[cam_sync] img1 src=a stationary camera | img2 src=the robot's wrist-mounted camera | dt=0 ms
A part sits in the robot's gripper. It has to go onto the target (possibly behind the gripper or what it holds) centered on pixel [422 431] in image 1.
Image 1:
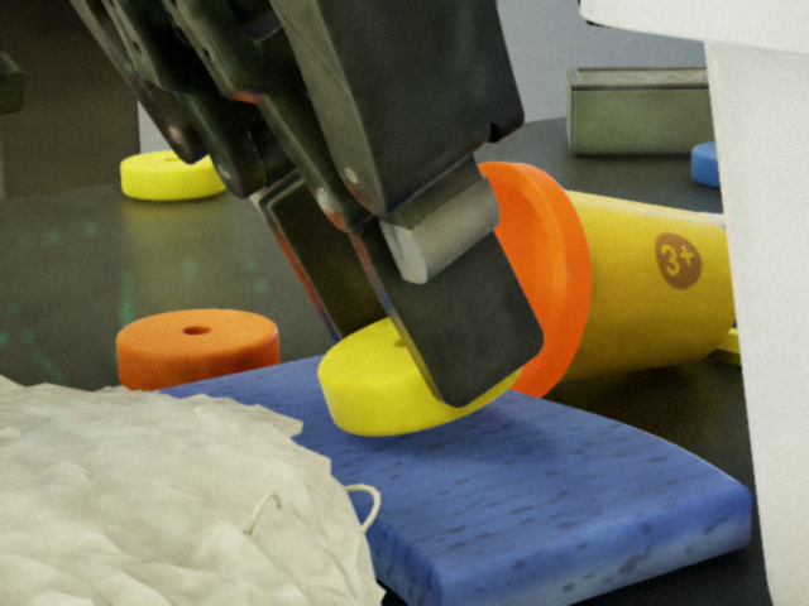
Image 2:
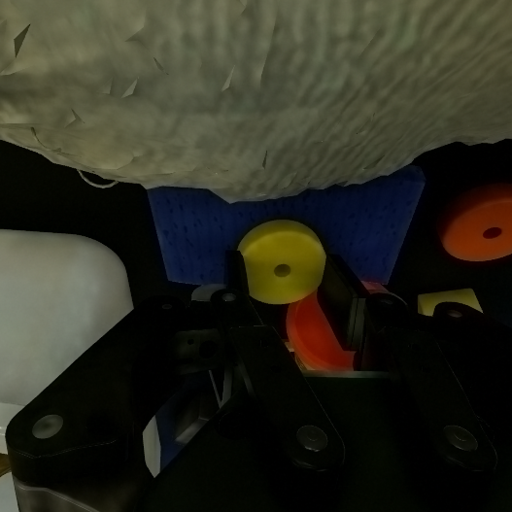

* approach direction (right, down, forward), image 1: [0.02, 0.96, 0.28]
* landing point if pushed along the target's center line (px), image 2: [277, 243]
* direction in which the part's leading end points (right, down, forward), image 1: [0.29, 0.91, 0.30]
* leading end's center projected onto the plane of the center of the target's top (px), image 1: [429, 430]
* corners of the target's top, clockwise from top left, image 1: [127, 393], [400, 331], [769, 477], [454, 583]
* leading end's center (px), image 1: [428, 392]
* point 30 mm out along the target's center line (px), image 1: [419, 273]
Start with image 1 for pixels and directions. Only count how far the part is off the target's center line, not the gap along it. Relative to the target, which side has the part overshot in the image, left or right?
Right
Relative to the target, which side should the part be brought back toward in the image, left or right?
Left
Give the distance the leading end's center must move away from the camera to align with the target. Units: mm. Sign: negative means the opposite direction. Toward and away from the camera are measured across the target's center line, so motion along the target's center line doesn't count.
-1
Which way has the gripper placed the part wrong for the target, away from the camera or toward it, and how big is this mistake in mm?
Away from the camera, 1 mm.
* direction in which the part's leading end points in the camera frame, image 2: [-0.02, -0.52, 0.86]
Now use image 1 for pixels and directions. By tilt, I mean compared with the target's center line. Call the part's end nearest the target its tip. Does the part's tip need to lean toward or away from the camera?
It needs to lean toward the camera.
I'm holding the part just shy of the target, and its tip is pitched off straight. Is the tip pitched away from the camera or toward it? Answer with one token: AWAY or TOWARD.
AWAY
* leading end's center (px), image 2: [278, 255]
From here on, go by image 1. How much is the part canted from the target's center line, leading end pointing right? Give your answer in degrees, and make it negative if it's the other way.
16
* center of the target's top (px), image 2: [277, 240]
